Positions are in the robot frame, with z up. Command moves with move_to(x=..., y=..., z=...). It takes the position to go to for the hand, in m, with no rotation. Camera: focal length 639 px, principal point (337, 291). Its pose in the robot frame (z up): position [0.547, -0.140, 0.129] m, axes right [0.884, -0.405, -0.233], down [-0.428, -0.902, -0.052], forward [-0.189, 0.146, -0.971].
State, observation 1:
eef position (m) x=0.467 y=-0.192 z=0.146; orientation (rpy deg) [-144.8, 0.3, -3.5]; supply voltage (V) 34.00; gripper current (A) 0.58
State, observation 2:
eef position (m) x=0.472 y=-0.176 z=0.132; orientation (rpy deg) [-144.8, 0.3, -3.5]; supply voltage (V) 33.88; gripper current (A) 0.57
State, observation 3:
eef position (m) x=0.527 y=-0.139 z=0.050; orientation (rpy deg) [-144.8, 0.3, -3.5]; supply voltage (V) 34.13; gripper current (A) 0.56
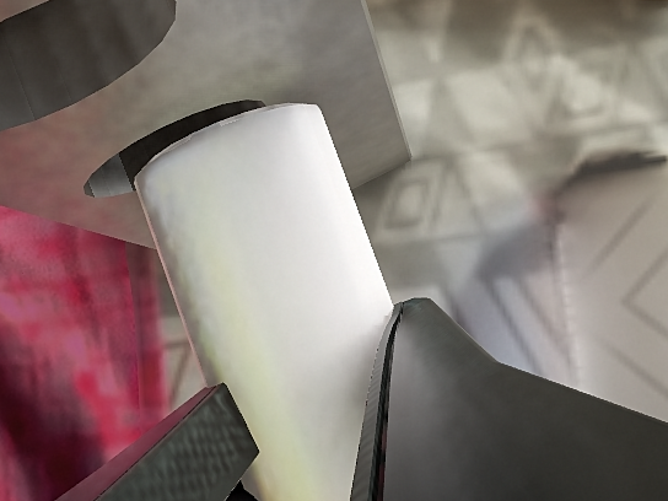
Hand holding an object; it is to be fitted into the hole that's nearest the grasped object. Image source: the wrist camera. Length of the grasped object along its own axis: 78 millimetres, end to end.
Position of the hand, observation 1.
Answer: x=0.467 y=-0.192 z=0.146
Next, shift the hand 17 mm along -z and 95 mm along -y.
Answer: move_to(x=0.527, y=-0.234, z=0.033)
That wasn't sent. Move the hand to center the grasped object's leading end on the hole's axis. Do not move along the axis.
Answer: move_to(x=0.520, y=-0.139, z=0.048)
